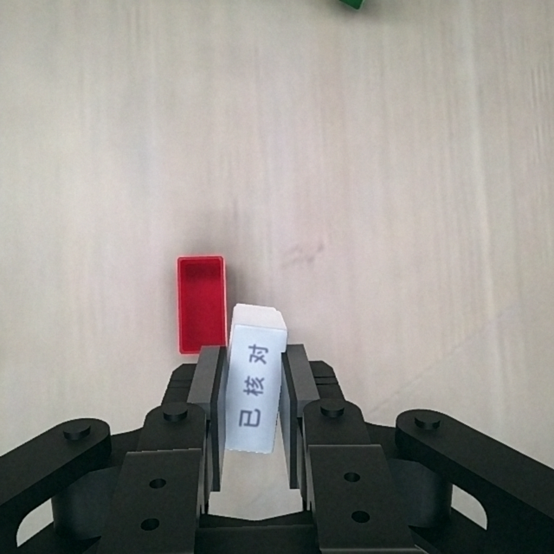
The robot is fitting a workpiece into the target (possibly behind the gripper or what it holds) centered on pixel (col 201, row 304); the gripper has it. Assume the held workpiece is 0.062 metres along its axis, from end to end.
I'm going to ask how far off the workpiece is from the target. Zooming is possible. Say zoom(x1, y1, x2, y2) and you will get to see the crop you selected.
zoom(50, 180, 380, 510)
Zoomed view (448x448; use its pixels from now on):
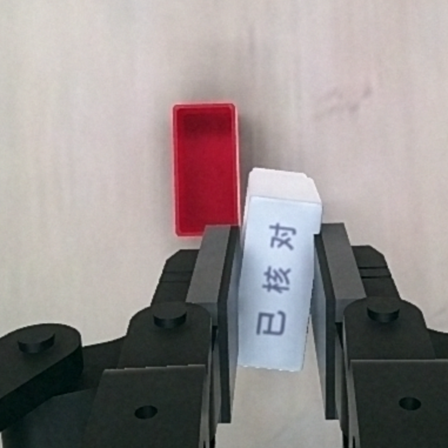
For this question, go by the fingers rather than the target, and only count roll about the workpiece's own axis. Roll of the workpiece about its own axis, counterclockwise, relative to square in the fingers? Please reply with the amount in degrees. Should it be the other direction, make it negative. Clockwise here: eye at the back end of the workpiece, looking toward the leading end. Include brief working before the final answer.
Across its leading end, its midline runs from (244, 229) to (298, 235)
Square in the fingers, that would run from (244, 232) to (298, 231)
So it's rolled about 8° clockwise
So: -8
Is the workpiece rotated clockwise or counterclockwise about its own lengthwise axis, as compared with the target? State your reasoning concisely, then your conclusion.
Across its leading end, its midline runs from (244, 229) to (298, 235)
Matched to the target, that would run from (244, 233) to (298, 231)
So it's rolled about 9° clockwise
So: clockwise
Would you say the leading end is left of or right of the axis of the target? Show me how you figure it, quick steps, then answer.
Leading end at (271, 232), target at (205, 169)
Gap along the axis ≈ 3.9 mm
Pushed straight in, it lands at (271, 231)
Its miss has a component of 66.6 px right
Scale that way ≈ 3.57 px/mm
Offset = 66.6 / 3.57 = 18.7 mm
So: right
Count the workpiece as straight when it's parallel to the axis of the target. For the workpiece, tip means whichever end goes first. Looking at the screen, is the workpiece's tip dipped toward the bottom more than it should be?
No
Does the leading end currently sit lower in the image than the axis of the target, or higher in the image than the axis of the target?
lower
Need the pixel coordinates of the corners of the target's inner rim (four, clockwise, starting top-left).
(175, 107), (231, 106), (235, 231), (178, 233)
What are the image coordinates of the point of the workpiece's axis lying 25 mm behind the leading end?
(273, 249)
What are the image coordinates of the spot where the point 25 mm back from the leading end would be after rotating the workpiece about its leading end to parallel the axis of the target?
(273, 240)
